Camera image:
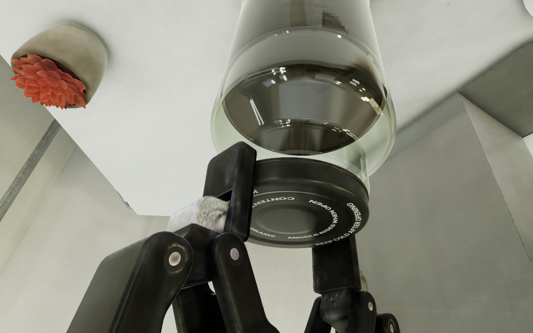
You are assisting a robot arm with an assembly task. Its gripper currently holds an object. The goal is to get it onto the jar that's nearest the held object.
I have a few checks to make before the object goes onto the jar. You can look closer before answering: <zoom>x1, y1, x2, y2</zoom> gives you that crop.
<zoom>100, 13, 420, 333</zoom>
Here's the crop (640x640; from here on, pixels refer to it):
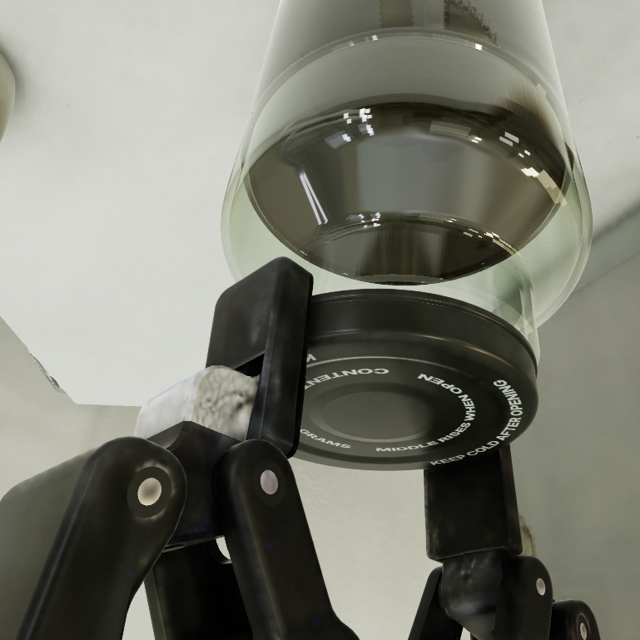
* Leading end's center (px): (378, 377)
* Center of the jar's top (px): (397, 362)
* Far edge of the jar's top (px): (393, 425)
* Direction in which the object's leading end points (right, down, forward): [0.05, -0.82, 0.57]
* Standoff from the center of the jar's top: 2.2 mm
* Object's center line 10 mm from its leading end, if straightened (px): (376, 417)
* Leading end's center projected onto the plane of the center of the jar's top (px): (378, 368)

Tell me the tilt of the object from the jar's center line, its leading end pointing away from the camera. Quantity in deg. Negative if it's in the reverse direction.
-3

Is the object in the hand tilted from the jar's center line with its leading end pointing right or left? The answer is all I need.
Left

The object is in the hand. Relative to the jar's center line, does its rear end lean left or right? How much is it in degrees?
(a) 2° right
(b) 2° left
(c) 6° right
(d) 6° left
a

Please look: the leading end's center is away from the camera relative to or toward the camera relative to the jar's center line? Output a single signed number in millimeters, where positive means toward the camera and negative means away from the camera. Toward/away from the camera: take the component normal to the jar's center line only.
-2.9

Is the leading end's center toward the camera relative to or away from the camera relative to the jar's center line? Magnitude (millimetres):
Away, 2.9 mm
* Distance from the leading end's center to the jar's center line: 4.9 mm
